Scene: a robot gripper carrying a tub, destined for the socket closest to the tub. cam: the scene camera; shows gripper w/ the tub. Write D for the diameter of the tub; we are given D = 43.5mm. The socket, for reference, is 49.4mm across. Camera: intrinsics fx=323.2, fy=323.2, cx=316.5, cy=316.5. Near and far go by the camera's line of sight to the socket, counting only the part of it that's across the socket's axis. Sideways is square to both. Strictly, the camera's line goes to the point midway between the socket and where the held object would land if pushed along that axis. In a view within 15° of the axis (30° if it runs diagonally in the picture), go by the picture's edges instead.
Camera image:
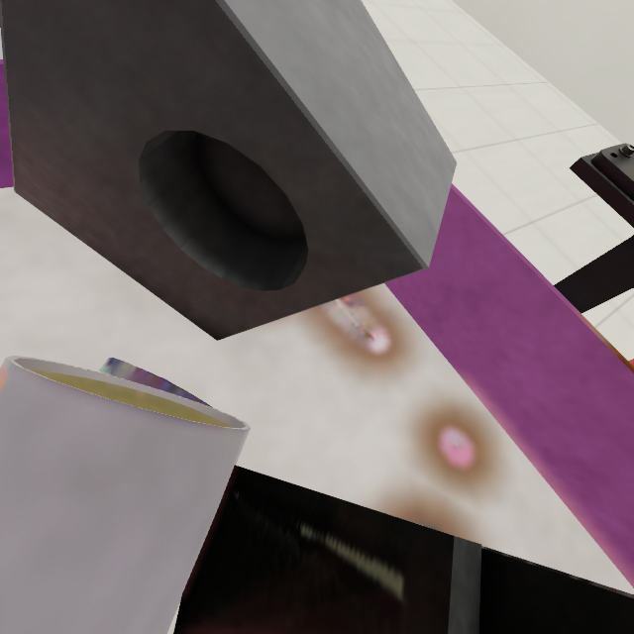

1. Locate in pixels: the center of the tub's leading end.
[145, 393]

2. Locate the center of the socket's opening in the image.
[223, 227]

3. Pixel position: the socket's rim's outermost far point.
[198, 264]

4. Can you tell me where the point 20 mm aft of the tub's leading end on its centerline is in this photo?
[96, 501]

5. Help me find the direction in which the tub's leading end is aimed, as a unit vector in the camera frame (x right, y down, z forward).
[0.30, -0.91, 0.27]

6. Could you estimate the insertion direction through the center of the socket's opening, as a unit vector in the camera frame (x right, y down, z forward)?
[0.37, -0.76, 0.53]

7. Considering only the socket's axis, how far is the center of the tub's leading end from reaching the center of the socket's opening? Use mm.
46.0 mm

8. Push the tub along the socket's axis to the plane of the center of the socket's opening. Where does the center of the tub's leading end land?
[254, 245]

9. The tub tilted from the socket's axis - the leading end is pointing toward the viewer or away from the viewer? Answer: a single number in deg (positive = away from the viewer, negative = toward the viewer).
-12

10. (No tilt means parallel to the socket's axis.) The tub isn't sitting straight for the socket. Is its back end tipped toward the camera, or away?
Away

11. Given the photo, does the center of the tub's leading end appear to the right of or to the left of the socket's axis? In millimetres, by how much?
Right, 9.2 mm

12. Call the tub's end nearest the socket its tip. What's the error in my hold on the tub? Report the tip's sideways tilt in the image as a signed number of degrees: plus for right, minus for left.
-13°

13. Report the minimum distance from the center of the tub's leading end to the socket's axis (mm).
9.5 mm
